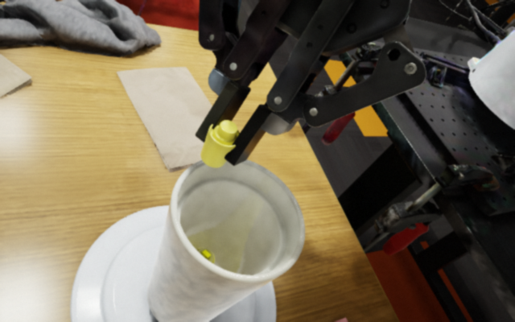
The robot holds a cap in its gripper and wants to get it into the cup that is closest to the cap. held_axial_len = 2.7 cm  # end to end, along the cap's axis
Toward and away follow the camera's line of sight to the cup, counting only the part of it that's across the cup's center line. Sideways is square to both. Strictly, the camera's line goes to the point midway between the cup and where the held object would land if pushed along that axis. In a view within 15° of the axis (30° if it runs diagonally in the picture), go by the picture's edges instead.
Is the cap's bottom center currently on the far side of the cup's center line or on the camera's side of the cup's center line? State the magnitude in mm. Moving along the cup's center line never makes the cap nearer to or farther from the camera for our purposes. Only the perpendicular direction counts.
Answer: 1.3 mm to the far side
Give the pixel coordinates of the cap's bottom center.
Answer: (213, 157)
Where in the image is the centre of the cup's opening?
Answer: (242, 212)
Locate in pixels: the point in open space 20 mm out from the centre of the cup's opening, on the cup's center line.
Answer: (254, 194)
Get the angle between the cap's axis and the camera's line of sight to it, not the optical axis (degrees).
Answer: 42.4
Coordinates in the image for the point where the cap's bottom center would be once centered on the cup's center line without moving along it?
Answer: (259, 187)
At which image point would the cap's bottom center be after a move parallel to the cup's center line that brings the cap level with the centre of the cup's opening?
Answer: (199, 184)
